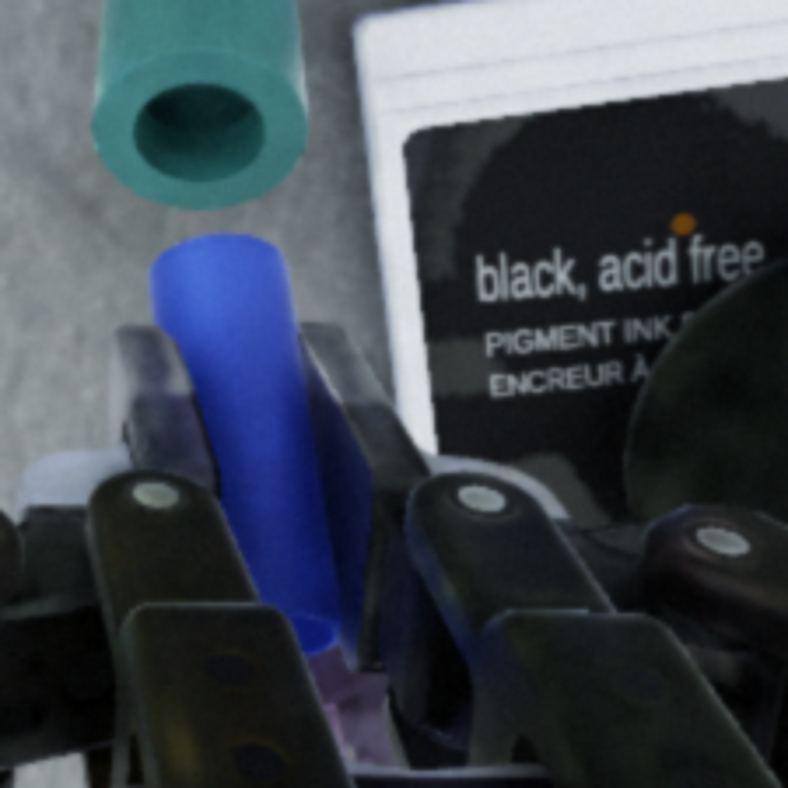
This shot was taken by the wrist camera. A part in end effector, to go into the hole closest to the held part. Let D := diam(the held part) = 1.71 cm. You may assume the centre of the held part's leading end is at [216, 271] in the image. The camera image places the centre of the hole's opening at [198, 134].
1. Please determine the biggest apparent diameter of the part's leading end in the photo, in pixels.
140 px
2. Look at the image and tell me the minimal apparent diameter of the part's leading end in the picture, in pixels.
74 px
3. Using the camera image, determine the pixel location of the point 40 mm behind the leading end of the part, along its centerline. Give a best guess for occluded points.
[264, 591]
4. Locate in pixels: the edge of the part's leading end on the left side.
[147, 276]
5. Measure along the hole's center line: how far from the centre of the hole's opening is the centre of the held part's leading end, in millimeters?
28 mm
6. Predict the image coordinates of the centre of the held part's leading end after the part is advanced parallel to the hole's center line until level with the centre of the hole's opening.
[214, 123]
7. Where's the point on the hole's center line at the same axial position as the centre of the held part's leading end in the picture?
[198, 281]
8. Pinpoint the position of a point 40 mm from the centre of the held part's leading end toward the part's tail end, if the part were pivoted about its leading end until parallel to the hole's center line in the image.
[220, 555]
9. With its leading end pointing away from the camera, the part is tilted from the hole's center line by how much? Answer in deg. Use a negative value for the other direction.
-11
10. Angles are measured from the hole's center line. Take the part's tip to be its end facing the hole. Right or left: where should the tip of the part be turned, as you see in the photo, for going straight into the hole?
right
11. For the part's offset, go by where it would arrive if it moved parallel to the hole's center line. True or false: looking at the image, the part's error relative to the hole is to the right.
True
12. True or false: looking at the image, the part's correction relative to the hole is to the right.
False
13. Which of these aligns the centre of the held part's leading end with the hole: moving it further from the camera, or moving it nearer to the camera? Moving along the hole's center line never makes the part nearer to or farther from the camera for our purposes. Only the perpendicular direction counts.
Further
